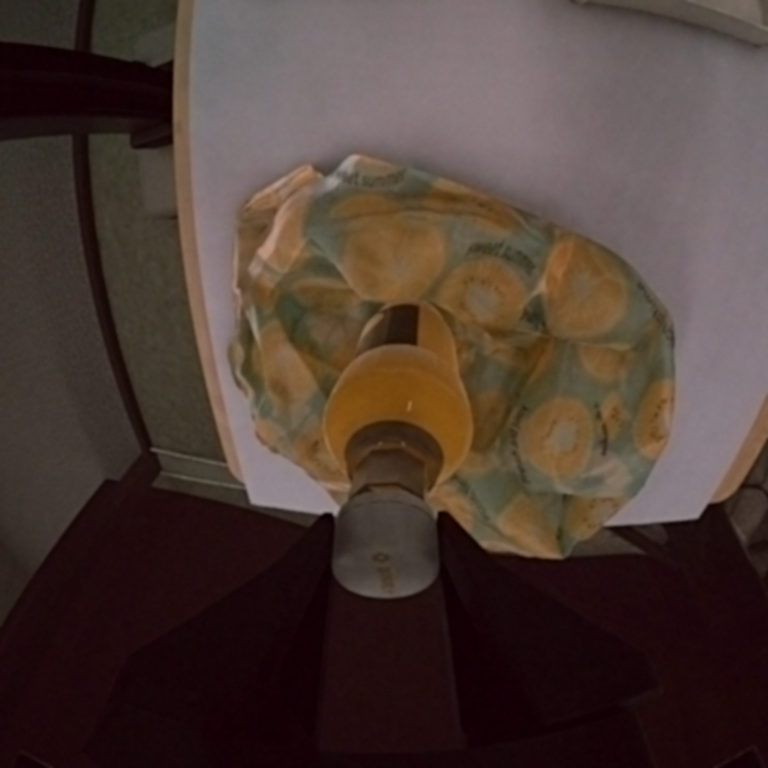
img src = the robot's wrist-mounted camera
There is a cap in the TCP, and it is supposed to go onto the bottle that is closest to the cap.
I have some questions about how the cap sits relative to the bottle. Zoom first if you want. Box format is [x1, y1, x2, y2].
[320, 460, 460, 600]
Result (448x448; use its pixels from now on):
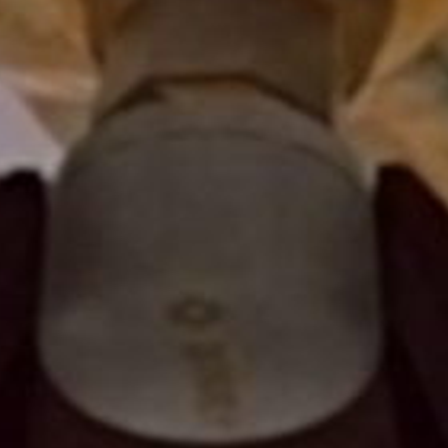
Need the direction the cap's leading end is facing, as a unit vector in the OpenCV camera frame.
[0.01, -0.52, 0.86]
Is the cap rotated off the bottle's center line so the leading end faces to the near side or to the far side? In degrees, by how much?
Near side, 1 deg
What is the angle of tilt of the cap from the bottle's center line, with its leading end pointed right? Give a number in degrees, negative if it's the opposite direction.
-5
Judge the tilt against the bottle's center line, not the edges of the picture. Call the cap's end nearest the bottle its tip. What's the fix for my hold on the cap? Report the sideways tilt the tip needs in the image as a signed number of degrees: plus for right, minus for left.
5°
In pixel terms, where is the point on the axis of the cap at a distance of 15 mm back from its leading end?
(210, 331)
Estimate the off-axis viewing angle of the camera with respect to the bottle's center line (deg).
49 deg
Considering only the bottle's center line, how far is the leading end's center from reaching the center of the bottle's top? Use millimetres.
4.4 mm
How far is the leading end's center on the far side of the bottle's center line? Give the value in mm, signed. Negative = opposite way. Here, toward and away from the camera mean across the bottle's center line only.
1.7
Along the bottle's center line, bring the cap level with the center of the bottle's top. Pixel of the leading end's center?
(215, 169)
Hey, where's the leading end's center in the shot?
(211, 202)
